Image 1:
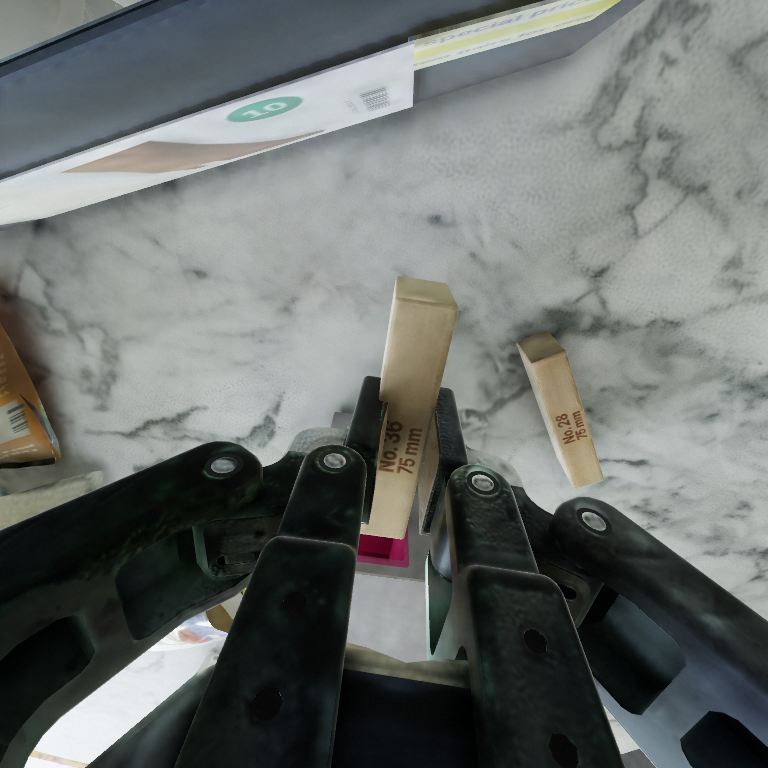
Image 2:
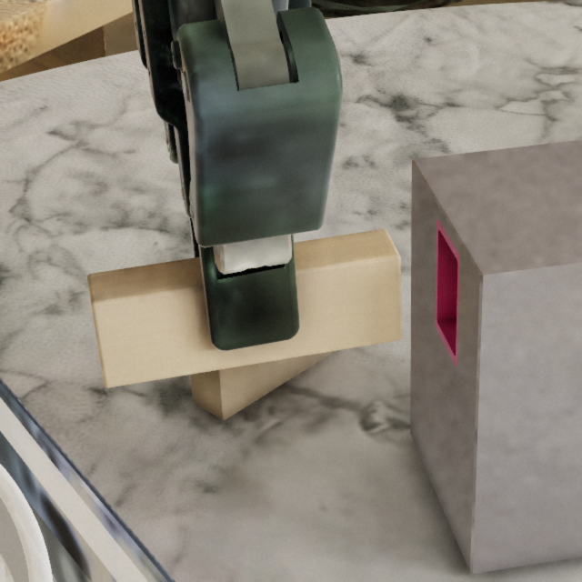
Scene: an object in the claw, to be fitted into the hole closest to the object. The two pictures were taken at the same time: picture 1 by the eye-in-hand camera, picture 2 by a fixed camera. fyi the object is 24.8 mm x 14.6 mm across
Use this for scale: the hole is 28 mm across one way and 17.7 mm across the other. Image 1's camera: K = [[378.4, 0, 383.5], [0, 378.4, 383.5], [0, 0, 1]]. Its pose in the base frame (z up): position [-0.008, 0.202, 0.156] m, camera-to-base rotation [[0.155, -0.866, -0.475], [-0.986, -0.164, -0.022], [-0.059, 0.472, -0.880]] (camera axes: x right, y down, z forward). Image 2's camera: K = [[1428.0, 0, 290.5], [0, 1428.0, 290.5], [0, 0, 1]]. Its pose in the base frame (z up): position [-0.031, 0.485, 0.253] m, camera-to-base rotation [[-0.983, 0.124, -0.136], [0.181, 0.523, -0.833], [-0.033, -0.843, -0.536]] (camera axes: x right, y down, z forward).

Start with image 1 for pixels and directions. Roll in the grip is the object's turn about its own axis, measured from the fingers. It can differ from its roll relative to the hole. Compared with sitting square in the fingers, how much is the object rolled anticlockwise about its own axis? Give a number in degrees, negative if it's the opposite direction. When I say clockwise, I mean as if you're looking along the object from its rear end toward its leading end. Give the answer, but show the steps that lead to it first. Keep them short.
Across its leading end, its midline runs from (361, 505) to (403, 511)
Square in the fingers, that would run from (361, 504) to (403, 511)
So it's rolled about 1° anticlockwise
Answer: +1

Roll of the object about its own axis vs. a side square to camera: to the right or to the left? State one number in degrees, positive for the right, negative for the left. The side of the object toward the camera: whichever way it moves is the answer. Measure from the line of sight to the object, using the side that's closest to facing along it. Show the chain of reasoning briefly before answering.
Across its leading end, its midline runs from (361, 505) to (403, 511)
Square to the camera, that would run from (361, 503) to (403, 512)
So it's rolled about 6° to the right
Answer: +6

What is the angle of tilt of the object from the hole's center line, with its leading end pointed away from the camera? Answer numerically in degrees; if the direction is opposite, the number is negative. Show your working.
If it were straight, the object would be seen about 44° from end-on
It's seen about 45° from end-on
Its rear end leans 45 - 44 = 1° further from the camera, so its leading end points nearer to the camera
Answer: -1

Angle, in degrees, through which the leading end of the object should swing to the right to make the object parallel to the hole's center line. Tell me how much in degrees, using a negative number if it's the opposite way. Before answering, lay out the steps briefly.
Leading end at (382, 508)
50 mm back along its center line: (407, 377)
If it were straight, that would be at (410, 379)
The difference has a component of 3.0 px to the left
At about 3.6 px/mm, that's 3.0 / 3.6 = 0.8 mm
Its rear end leans asin(0.8 / 50) = 1° that way, so its leading end points to the right
Answer: -1

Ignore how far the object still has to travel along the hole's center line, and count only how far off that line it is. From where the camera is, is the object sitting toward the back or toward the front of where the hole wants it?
front

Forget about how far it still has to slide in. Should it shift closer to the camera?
No

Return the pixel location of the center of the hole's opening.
(380, 524)

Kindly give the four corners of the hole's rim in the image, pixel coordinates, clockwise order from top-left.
(359, 493), (403, 499), (404, 561), (352, 554)

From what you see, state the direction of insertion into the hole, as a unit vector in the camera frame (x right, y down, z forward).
[-0.15, 0.87, 0.48]

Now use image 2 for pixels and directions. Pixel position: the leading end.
(394, 284)

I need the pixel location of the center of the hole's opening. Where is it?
(447, 292)

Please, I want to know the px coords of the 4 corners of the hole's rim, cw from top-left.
(438, 227), (457, 261), (455, 357), (436, 321)

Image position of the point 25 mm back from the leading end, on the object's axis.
(296, 299)

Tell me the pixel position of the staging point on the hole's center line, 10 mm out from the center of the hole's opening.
(408, 297)

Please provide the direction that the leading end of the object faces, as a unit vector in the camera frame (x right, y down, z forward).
[0.98, -0.15, 0.13]

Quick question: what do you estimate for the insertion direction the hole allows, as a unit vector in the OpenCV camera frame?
[0.98, -0.12, 0.14]

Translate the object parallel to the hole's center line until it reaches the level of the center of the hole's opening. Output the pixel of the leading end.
(448, 277)

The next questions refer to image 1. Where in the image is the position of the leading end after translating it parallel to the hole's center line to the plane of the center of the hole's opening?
(376, 535)
